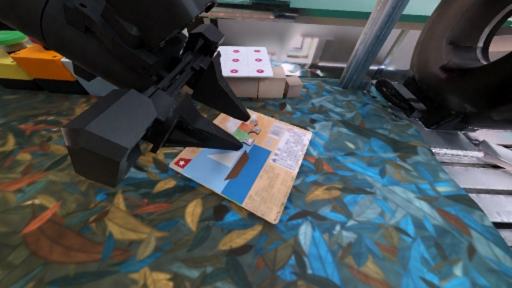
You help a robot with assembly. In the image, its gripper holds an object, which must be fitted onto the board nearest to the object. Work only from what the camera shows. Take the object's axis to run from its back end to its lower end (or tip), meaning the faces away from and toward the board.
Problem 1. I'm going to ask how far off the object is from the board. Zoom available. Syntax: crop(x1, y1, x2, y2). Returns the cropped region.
crop(100, 48, 340, 288)
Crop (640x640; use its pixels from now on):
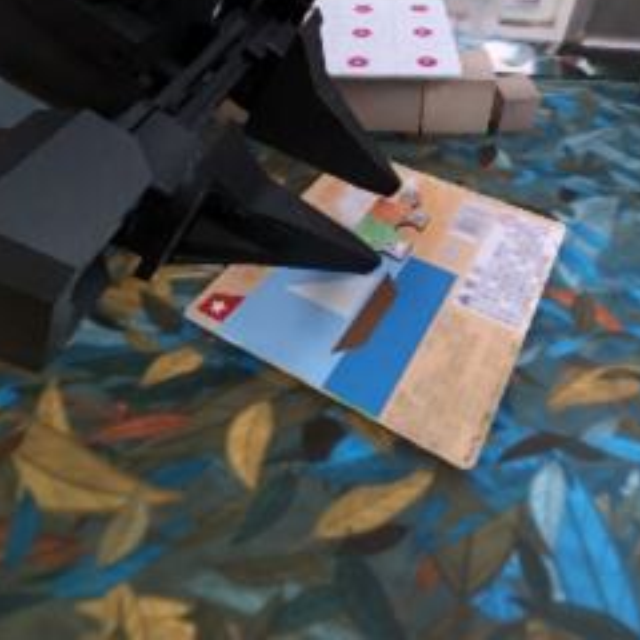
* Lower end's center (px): (389, 230)
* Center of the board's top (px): (394, 265)
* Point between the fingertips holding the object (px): (386, 225)
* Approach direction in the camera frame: [-0.04, 0.63, 0.77]
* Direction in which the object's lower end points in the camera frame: [-0.01, 0.64, 0.77]
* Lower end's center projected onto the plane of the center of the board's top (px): (389, 274)
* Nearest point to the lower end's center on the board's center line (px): (394, 220)

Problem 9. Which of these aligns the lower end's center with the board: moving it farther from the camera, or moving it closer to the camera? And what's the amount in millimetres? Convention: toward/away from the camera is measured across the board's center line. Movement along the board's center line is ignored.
6 mm farther

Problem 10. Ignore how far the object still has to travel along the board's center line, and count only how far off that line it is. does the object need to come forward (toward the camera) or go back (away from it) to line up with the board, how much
back, 6 mm

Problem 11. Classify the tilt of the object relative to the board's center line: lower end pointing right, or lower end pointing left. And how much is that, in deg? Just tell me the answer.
2° right

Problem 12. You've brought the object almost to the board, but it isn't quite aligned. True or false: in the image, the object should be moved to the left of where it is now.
False

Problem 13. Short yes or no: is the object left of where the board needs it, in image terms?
Yes
